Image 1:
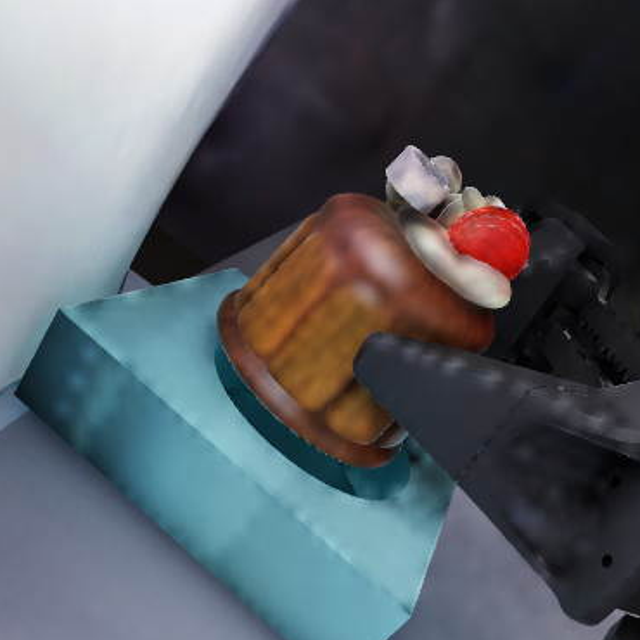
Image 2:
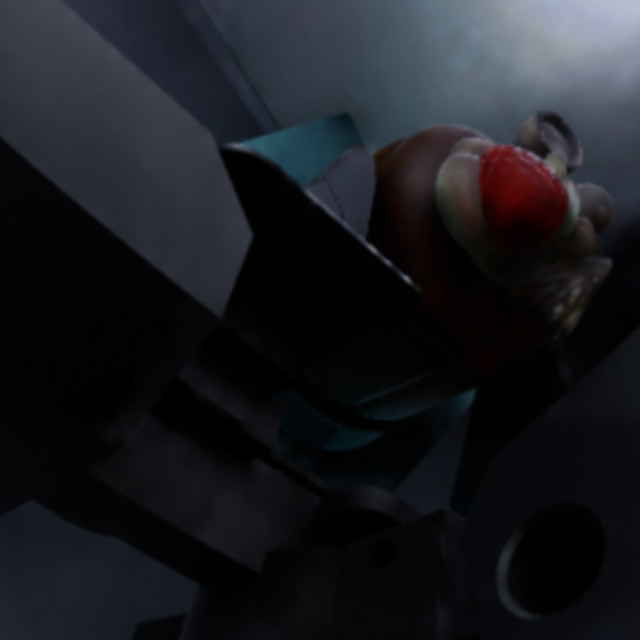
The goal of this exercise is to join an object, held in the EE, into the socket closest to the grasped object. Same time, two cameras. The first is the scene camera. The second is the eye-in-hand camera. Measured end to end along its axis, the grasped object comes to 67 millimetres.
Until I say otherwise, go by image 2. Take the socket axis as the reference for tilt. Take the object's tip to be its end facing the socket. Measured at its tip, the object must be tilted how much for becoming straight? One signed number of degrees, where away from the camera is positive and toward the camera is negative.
-5°

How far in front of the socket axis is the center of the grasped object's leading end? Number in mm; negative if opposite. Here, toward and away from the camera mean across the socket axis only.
-7

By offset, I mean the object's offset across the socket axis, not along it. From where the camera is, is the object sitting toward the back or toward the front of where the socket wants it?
back

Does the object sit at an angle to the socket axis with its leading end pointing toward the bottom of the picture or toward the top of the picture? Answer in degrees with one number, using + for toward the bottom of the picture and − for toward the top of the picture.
0
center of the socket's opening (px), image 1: x=316, y=407
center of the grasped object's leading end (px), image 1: x=308, y=378
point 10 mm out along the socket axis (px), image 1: x=337, y=381
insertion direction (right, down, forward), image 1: [-0.55, 0.71, 0.43]
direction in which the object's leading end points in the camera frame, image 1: [-0.61, 0.66, 0.44]
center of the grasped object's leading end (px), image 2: x=353, y=305
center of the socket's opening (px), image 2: x=322, y=316
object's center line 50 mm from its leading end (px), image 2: x=518, y=226
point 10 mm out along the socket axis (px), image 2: x=352, y=302
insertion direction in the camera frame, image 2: [-0.67, 0.44, 0.59]
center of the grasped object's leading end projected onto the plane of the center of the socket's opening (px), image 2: x=341, y=311
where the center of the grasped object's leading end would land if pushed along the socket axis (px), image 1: x=299, y=390

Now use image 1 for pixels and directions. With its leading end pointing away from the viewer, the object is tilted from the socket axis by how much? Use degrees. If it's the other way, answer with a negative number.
1
